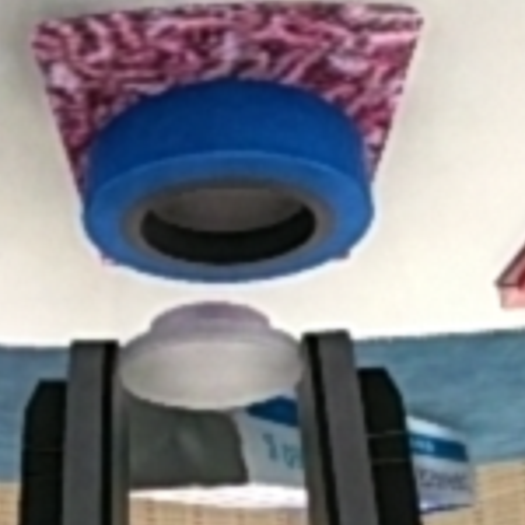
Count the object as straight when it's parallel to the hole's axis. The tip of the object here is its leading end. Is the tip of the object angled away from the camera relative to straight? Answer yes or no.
yes
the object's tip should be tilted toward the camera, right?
yes
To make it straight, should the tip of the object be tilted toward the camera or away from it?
The tip should be tilted 6° toward the camera.
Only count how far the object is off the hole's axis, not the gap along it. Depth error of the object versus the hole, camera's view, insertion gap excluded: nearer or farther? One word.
nearer
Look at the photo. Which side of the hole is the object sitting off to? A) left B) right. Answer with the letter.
A
